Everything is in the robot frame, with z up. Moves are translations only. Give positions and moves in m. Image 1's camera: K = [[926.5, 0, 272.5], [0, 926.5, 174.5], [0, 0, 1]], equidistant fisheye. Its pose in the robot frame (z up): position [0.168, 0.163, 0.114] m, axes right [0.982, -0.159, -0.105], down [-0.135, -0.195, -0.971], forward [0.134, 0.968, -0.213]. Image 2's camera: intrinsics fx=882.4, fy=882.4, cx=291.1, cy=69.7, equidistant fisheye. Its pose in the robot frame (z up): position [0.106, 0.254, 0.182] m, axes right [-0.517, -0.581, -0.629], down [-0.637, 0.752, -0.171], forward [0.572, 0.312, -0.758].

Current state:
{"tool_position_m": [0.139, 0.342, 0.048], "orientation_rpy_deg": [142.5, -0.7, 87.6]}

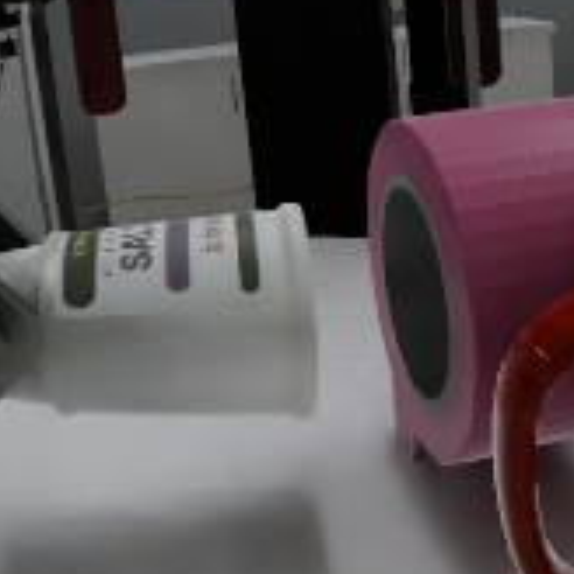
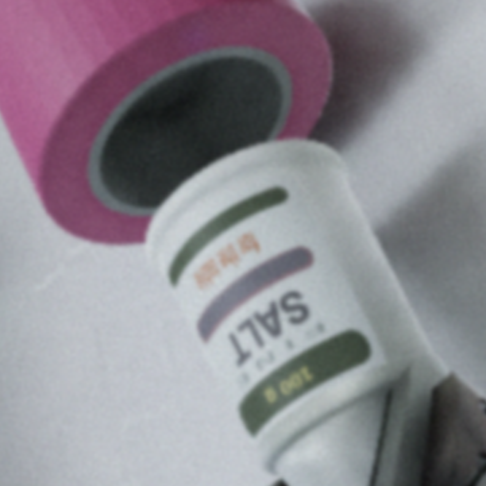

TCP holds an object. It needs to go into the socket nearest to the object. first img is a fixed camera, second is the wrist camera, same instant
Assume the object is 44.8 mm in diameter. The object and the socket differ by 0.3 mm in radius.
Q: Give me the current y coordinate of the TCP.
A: 0.342 m
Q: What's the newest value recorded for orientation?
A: [142.5, -0.7, 87.6]
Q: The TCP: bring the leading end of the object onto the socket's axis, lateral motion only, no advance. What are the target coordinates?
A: [0.139, 0.343, 0.048]
